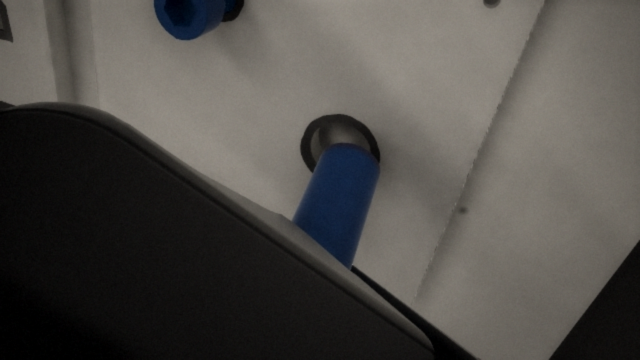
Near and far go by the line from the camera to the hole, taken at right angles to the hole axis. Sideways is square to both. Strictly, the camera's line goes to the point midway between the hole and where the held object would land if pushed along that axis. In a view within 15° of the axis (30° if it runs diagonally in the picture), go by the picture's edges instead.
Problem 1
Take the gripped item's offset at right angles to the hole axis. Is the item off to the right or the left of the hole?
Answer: It's off to the right.
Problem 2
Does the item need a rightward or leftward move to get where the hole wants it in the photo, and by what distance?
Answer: Leftward, 4.2 mm
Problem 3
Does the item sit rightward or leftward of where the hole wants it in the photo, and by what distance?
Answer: Rightward, 4.2 mm
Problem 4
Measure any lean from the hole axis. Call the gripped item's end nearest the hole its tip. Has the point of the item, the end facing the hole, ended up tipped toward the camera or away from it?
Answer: Toward the camera
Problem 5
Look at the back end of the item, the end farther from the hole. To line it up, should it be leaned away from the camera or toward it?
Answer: Toward it
